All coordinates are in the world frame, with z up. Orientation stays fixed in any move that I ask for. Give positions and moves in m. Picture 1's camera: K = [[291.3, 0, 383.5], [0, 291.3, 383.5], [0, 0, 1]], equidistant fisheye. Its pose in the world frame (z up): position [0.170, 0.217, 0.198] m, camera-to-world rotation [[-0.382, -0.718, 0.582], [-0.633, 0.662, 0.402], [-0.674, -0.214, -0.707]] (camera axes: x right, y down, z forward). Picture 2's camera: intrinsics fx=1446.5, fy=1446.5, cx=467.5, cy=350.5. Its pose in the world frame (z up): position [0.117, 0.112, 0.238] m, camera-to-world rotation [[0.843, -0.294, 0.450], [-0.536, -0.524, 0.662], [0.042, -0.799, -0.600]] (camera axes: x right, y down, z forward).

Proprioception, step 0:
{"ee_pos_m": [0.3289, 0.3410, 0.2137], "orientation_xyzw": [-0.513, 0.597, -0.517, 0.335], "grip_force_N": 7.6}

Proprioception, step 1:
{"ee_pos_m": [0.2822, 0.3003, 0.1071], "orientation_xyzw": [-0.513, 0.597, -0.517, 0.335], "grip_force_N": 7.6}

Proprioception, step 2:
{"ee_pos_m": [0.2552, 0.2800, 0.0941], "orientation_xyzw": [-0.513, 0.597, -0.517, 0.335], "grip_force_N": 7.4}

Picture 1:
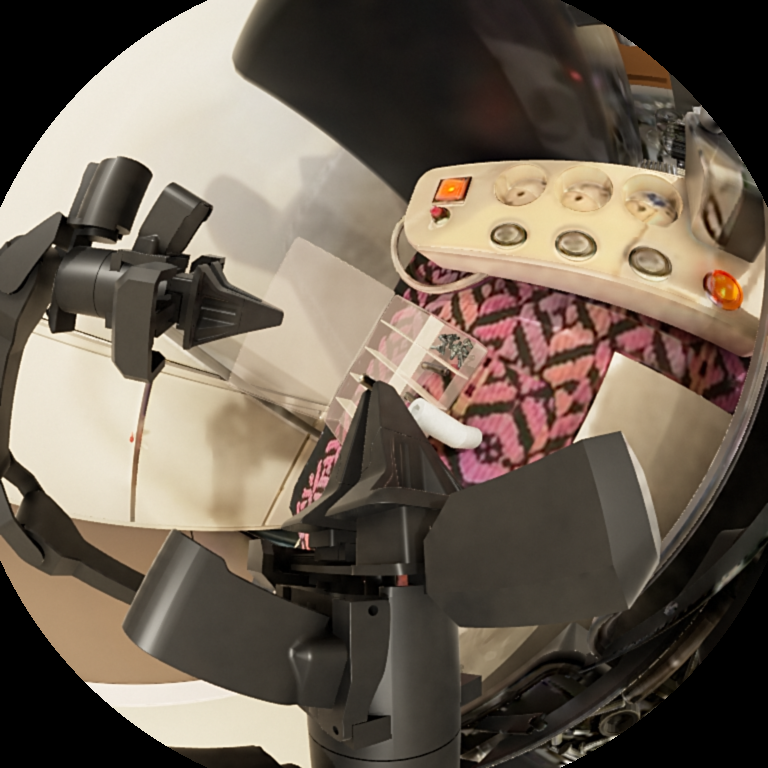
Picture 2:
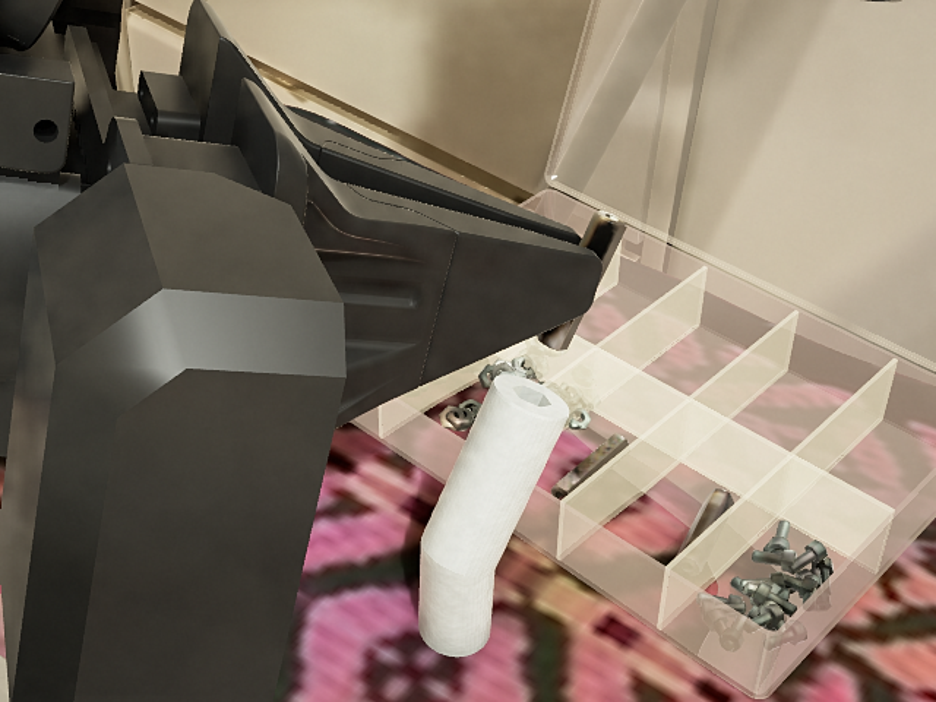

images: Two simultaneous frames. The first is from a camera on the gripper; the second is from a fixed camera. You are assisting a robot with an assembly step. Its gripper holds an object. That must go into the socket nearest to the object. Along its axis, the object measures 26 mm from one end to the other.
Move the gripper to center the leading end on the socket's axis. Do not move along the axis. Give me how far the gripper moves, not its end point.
[0.0028, 0.0015, -0.0013]
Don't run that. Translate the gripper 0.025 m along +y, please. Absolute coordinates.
[0.2552, 0.3050, 0.0941]
